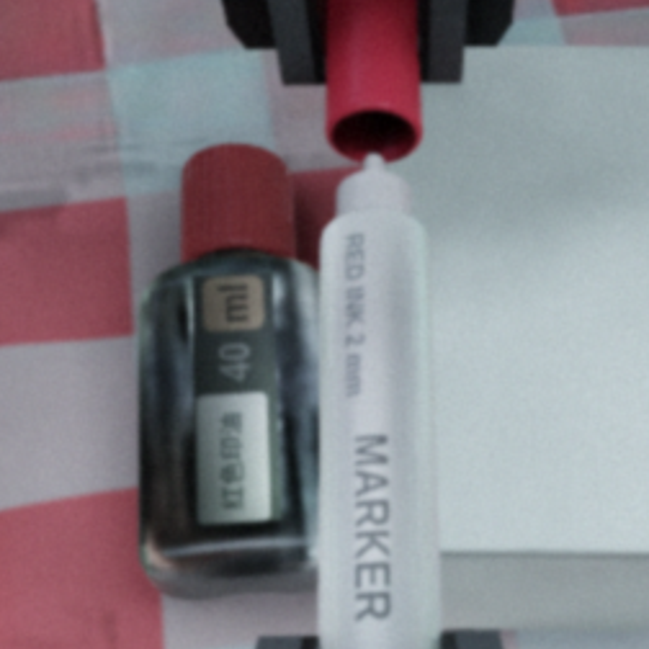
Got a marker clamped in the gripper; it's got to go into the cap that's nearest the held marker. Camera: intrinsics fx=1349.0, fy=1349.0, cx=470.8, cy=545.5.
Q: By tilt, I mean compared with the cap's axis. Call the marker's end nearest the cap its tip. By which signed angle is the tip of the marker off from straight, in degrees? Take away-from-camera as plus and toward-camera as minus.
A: +4.8°
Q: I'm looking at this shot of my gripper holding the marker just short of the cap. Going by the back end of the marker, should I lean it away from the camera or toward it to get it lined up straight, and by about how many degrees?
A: Away from the camera, 4.8°
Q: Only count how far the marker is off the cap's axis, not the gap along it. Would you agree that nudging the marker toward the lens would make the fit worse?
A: Yes
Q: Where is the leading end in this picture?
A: [374, 155]
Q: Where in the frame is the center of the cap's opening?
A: [374, 137]
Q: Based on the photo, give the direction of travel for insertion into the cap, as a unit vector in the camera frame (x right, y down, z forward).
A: [-0.03, -0.94, 0.33]
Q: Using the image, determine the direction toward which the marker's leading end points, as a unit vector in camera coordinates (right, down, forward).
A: [-0.04, -0.91, 0.41]
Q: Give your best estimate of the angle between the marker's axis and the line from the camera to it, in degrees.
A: 49.6 degrees
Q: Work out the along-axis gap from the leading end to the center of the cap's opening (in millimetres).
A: 4.6 mm
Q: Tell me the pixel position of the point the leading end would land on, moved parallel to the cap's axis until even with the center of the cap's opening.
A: [373, 128]
